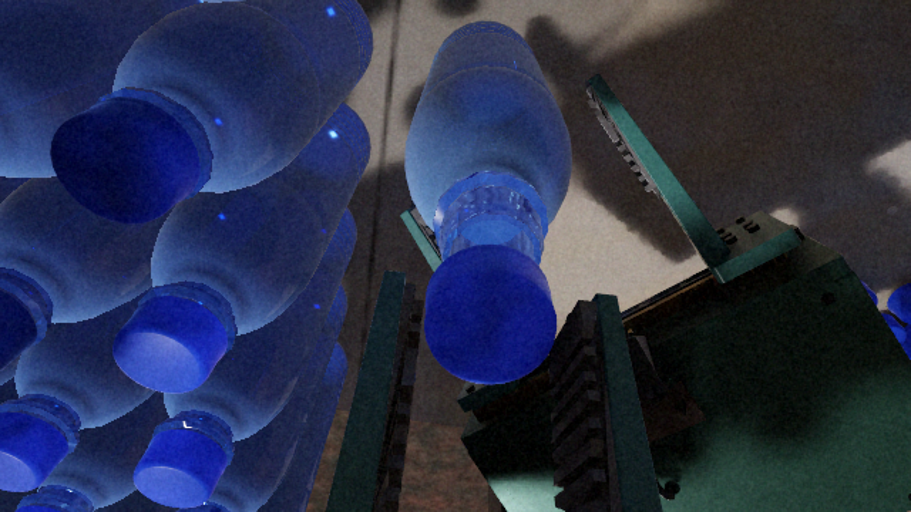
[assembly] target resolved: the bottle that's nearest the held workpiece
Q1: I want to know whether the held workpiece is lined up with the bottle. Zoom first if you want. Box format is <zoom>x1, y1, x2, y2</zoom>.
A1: <zoom>400, 160, 630, 390</zoom>
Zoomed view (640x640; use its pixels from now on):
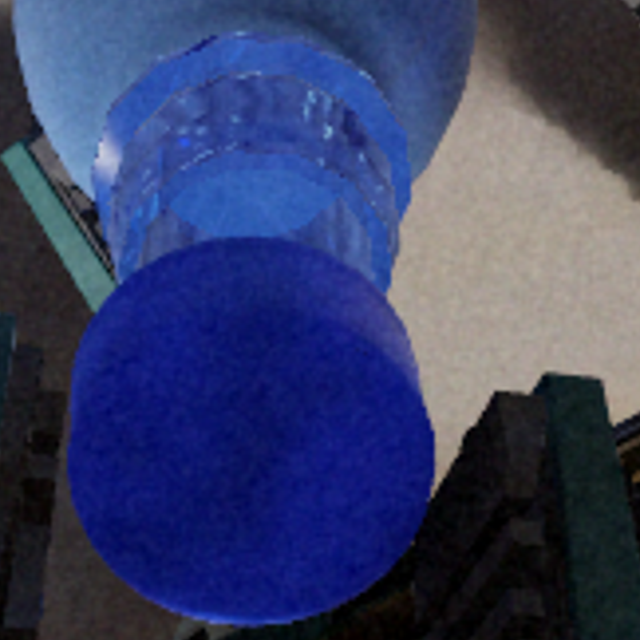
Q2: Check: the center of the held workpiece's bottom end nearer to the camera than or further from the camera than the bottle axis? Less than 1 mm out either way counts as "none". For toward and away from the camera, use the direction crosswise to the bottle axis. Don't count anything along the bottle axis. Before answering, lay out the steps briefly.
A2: Leading end at (244, 394), bottle at (254, 271)
Gap along the axis ≈ 11.0 mm
Pushed straight on, it lands at (242, 320)
Its miss has a component of 48.7 px further from the camera
Scale that way ≈ 9.3 px/mm
Offset = 48.7 / 9.3 = 5.2 mm
Answer: further
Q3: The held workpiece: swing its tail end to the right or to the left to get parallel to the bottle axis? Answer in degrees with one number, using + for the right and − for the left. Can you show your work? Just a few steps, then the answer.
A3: Leading end at (244, 394)
10 mm back along its center line: (250, 458)
If it were straight, that would be at (246, 471)
The difference has a component of 4.3 px to the right
At about 12.83 px/mm, that's 4.3 / 12.83 = 0.3 mm
Its tail end leans asin(0.3 / 10) = 2° that way, so its leading end points to the left
Answer: -2
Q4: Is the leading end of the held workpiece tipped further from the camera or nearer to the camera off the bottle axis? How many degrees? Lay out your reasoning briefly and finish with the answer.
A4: If it were straight, the held workpiece would be seen about 37° from end-on
It's seen about 30° from end-on
Its tail end leans 37 - 30 = 7° nearer to the camera, so its leading end points further from the camera
Answer: 7° further
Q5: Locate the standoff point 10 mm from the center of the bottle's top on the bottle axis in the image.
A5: (257, 335)
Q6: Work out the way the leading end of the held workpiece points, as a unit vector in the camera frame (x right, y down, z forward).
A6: [0.01, -0.42, 0.91]
